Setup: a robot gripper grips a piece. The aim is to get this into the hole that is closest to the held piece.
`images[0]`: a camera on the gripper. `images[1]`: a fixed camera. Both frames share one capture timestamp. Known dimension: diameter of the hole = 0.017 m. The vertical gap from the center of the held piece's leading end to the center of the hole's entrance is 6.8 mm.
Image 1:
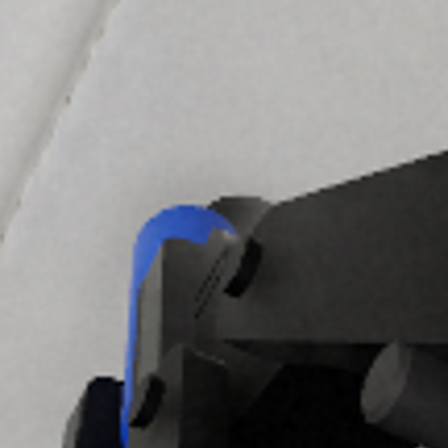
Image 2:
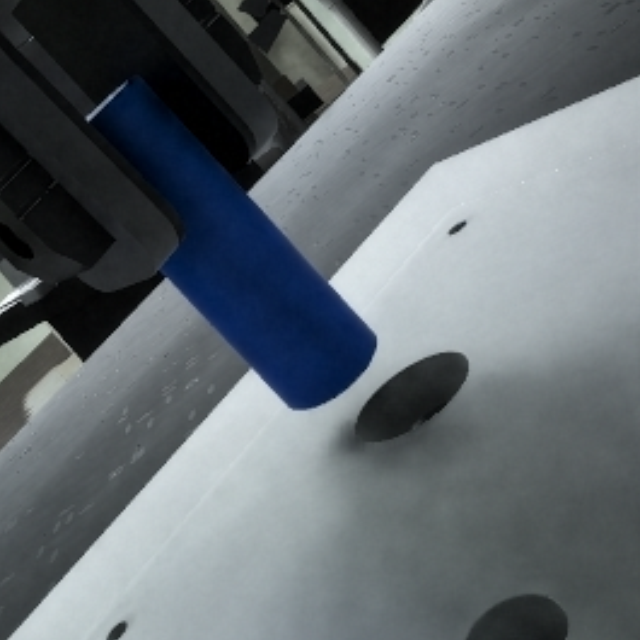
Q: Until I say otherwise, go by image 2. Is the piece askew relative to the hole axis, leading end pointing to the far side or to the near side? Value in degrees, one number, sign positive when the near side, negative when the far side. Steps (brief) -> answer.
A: If it were straight, the piece would be seen about 71° from end-on
It's seen about 67° from end-on
Its tail end leans 71 - 67 = 4° to the near side, so its leading end points to the far side
Final answer: -4
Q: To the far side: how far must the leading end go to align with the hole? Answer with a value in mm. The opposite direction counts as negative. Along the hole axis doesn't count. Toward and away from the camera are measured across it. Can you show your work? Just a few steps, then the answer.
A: Image 2: leading end at (331, 371), hole at (409, 395)
Image 1: leading end at (187, 254), hole at (241, 251)
Let g be the gap along the axis, d the offset away from image 2's camera, and s the offset to the right in image 2
s ≈ -5.7 mm
In image 2 it looks 8.5 mm out along the axis: 0.92 g + 0.39 d + 0.01 s = 8.5
In image 1 it looks -0.2 mm out along the axis: 0.34 g - 0.84 d - 0.42 s = -0.2
Solving: g = 6.8 mm, d = 5.8 mm
Final answer: -5.8
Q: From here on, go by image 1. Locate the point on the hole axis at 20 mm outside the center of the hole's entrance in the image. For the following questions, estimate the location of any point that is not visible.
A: (244, 301)
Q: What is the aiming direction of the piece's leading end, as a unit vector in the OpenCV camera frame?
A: [-0.07, -0.50, 0.86]
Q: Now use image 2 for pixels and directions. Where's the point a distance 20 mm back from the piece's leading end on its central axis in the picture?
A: (236, 268)
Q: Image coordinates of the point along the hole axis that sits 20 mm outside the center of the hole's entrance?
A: (310, 282)
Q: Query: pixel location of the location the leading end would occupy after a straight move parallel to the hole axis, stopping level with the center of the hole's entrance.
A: (363, 408)
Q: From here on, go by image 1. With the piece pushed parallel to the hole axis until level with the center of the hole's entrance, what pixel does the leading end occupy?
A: (187, 239)
